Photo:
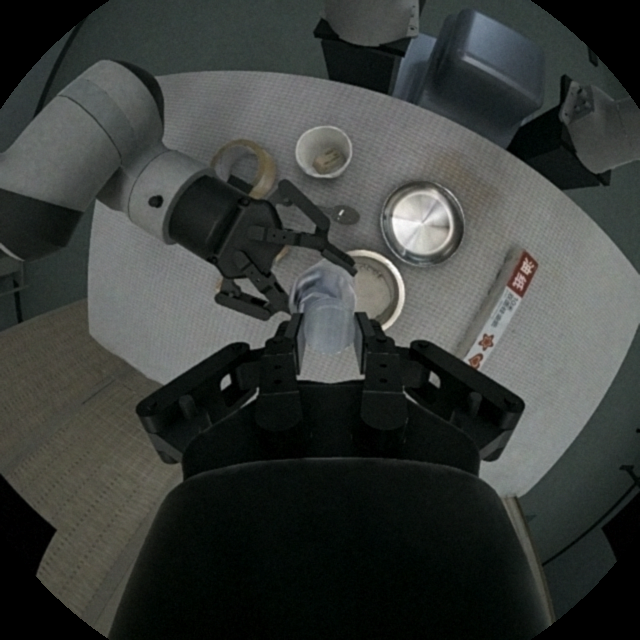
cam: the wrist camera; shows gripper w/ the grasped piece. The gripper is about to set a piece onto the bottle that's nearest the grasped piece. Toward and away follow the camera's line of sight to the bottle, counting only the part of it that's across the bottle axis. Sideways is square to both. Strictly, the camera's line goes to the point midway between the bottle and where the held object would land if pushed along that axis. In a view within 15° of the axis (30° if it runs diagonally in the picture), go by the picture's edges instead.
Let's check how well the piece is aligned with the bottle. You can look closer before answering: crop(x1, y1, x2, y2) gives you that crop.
crop(290, 250, 400, 360)
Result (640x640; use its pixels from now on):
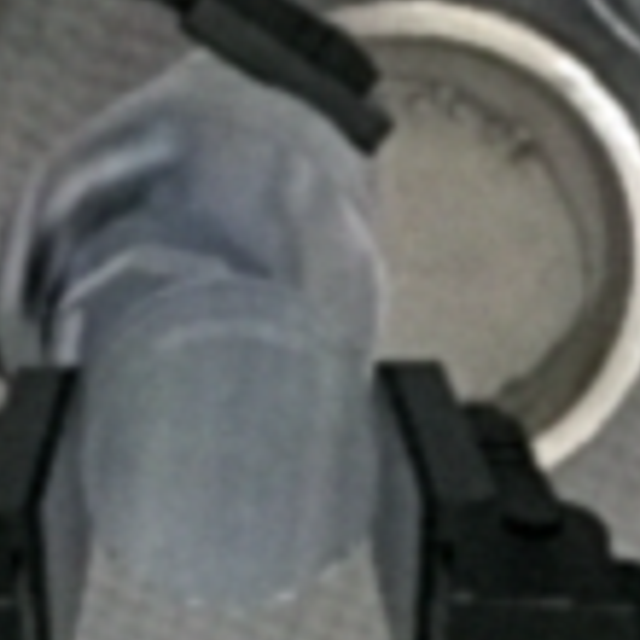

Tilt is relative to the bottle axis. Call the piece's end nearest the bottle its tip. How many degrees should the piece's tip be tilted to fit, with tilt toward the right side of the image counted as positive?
7°

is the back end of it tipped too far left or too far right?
right
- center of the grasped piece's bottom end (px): [228, 414]
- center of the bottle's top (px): [148, 373]
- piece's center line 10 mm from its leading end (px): [229, 449]
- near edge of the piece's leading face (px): [283, 285]
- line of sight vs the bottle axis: 19 deg
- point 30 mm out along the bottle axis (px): [102, 462]
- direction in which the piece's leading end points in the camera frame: [0.02, -0.36, 0.93]
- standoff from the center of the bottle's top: 11 mm
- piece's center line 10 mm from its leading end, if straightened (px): [218, 444]
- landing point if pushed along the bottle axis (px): [237, 384]
